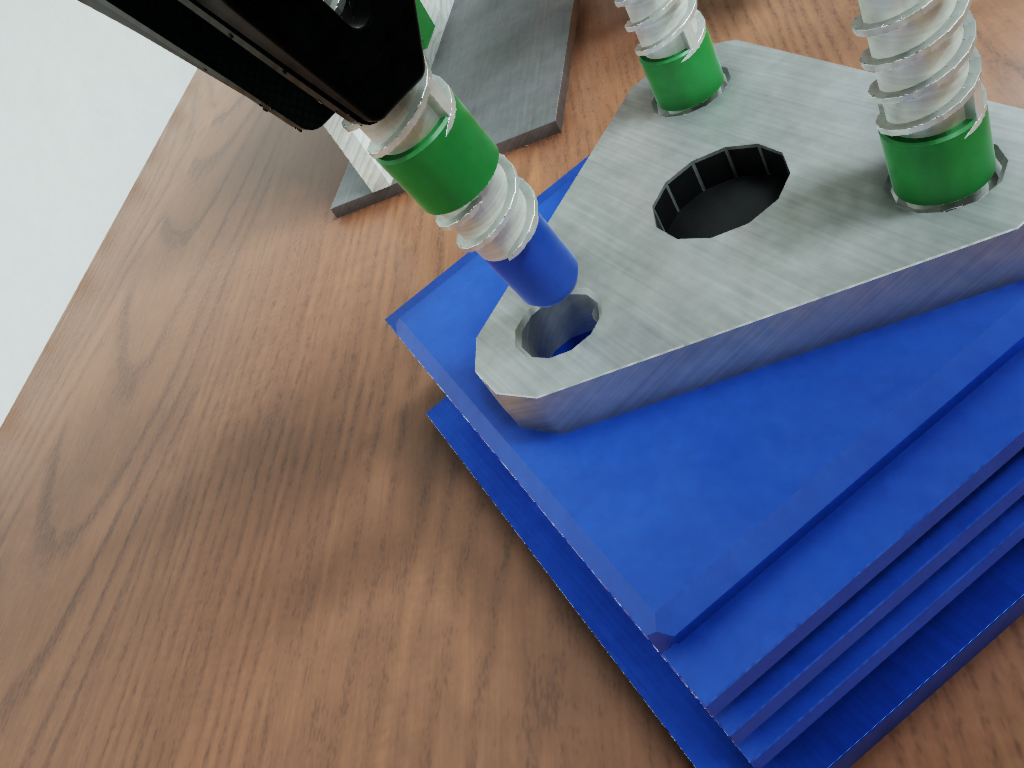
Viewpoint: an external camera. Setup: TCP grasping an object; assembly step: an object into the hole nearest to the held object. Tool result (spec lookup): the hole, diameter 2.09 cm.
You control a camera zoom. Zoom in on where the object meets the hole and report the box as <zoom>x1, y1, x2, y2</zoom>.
<zoom>420, 0, 830, 410</zoom>
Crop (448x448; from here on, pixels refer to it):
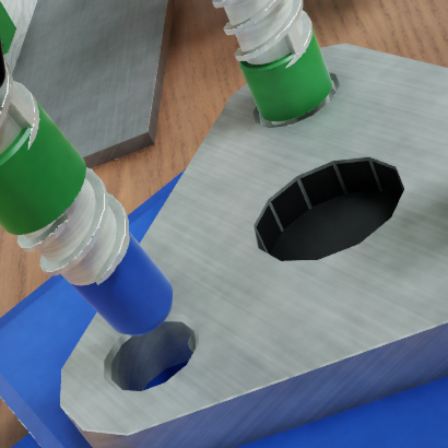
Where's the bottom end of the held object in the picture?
x=147, y=311
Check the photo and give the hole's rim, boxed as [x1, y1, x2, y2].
[106, 315, 196, 389]
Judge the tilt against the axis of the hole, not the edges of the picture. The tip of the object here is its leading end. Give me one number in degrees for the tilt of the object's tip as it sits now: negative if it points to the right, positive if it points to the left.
-8°
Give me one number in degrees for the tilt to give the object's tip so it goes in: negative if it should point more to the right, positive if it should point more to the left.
+8°
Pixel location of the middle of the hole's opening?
x=150, y=351
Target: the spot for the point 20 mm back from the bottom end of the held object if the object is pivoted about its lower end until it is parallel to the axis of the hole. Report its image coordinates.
x=105, y=243
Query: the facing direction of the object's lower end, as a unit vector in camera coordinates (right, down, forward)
[0.54, 0.50, 0.68]
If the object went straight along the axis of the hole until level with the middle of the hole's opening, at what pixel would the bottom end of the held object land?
x=166, y=343
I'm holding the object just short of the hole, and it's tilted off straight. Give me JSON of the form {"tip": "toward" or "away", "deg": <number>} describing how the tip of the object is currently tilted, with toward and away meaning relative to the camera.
{"tip": "away", "deg": 5}
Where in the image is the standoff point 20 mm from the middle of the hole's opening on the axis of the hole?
x=109, y=288
